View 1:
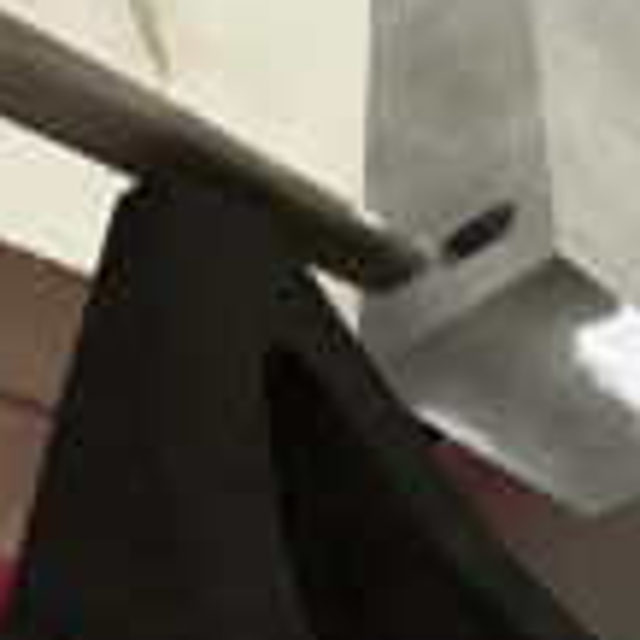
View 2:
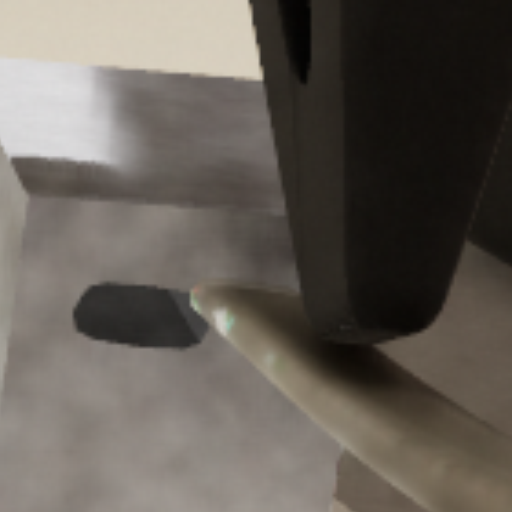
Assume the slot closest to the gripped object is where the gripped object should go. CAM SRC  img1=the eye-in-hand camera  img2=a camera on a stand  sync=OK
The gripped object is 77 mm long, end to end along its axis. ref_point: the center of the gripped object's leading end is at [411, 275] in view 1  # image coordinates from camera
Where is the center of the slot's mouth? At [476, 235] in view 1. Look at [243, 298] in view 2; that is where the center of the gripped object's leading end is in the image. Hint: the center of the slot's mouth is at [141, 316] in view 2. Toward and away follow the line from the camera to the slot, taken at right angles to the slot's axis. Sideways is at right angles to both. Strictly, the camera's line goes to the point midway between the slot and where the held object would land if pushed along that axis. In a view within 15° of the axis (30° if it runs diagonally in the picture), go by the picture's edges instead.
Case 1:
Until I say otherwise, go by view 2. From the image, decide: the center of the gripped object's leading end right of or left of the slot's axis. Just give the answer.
right
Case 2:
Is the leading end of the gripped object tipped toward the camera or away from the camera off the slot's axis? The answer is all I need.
away
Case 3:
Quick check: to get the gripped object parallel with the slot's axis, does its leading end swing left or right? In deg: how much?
right, 8 degrees
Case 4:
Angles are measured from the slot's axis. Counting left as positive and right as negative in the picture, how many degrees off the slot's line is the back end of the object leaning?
-8°
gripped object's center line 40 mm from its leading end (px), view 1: [24, 91]
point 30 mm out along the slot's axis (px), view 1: [223, 47]
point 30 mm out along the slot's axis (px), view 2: [238, 489]
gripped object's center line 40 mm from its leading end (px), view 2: [458, 439]
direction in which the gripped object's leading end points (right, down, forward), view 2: [-0.19, -0.22, 0.96]
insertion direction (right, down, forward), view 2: [-0.12, -0.36, 0.92]
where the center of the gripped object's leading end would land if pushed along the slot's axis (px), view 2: [236, 288]
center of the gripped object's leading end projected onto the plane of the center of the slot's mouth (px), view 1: [427, 286]
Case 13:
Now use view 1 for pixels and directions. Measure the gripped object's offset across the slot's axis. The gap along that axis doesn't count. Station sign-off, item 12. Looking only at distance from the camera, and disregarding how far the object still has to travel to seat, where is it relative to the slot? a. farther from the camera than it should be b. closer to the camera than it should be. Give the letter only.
a
